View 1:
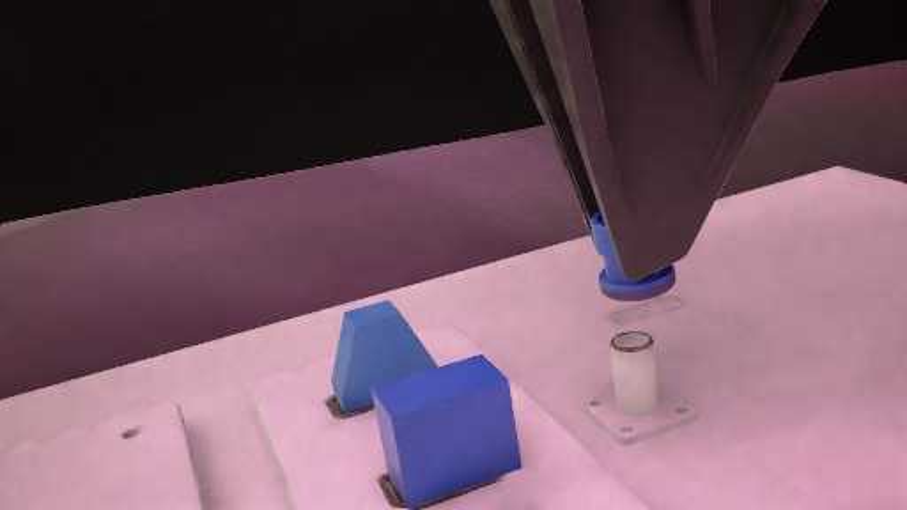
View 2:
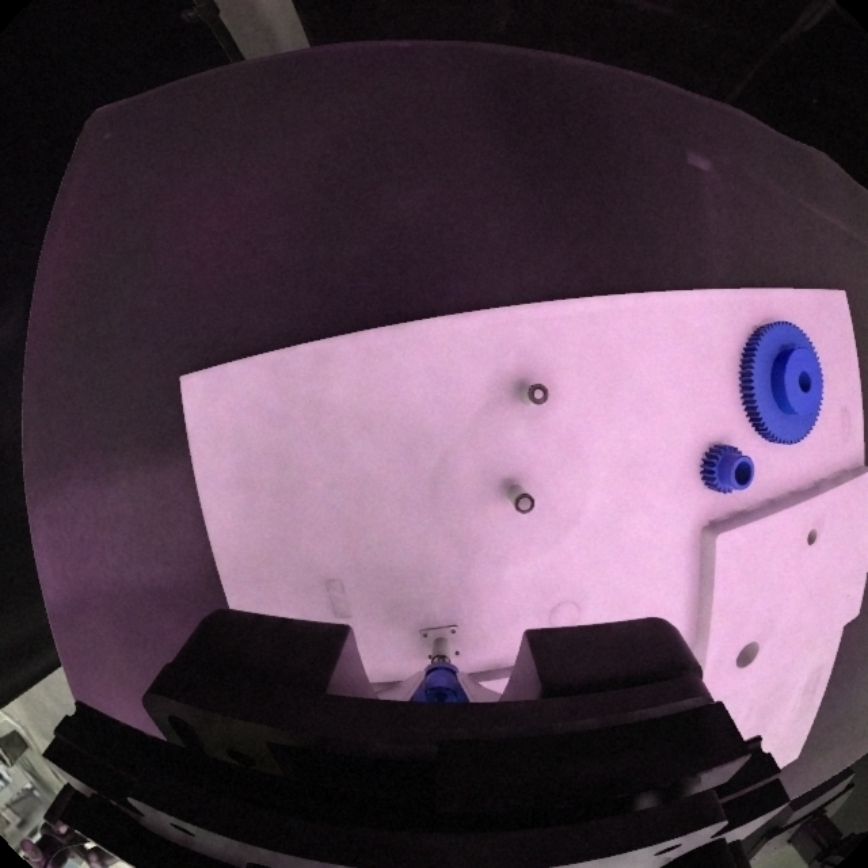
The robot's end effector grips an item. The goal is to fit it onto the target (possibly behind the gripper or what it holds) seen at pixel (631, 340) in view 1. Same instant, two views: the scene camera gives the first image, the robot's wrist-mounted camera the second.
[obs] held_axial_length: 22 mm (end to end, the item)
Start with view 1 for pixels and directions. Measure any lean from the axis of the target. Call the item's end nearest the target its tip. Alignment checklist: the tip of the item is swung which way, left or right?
right

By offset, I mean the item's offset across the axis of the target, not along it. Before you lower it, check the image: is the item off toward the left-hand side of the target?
No

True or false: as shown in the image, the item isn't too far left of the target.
True
